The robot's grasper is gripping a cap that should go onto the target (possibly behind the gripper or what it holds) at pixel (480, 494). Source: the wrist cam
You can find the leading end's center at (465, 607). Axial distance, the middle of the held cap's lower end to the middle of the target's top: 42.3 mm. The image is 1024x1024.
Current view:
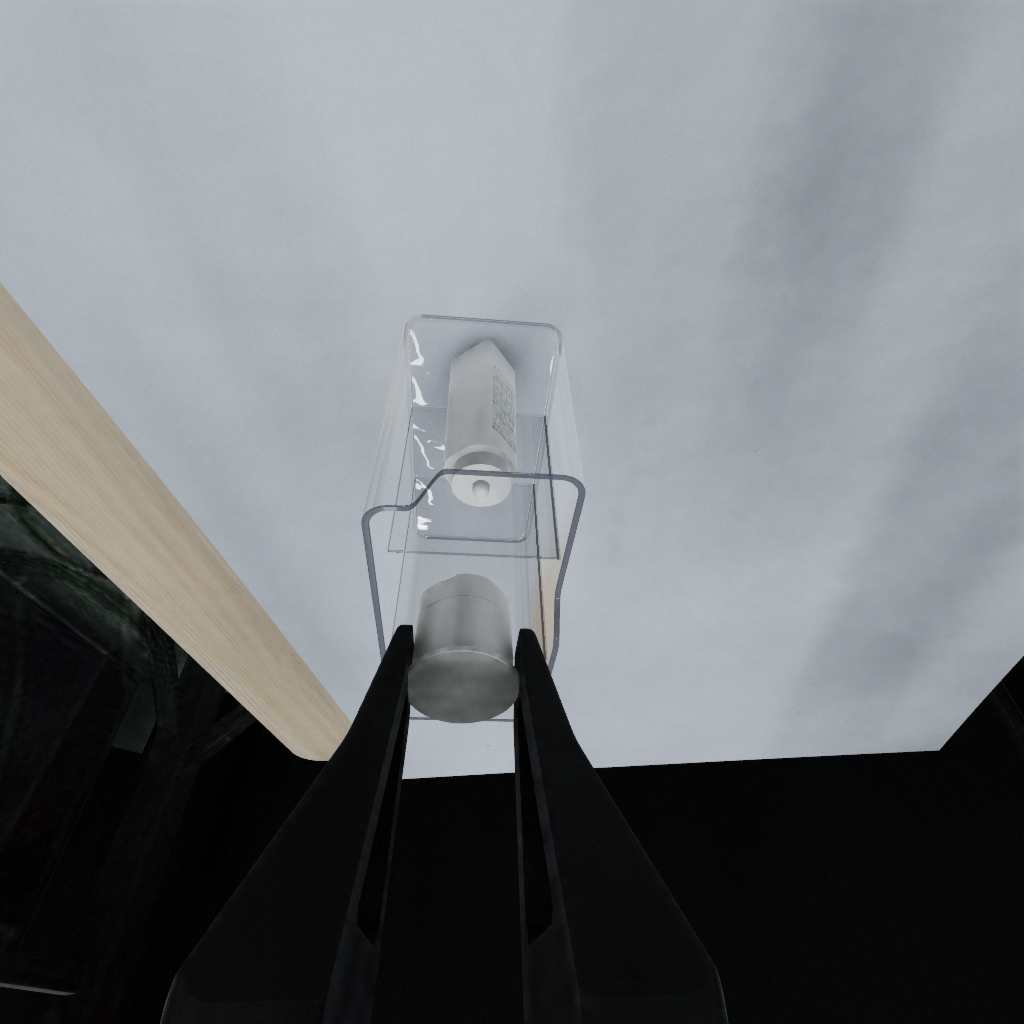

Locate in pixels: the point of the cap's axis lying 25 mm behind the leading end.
(462, 685)
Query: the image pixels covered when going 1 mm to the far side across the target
2.2
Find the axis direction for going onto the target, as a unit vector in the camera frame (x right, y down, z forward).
[-0.01, -0.73, 0.68]
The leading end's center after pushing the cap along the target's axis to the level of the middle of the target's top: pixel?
(470, 494)
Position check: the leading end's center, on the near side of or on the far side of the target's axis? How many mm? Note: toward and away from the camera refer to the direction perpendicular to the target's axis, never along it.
0 mm
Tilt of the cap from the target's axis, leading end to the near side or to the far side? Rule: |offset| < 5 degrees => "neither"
Far side
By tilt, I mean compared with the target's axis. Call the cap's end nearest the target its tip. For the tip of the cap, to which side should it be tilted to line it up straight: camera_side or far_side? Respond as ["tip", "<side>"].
["tip", "camera_side"]
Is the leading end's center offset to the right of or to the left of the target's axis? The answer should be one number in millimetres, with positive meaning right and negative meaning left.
-3
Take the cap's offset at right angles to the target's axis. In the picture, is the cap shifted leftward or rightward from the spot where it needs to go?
It's shifted leftward.
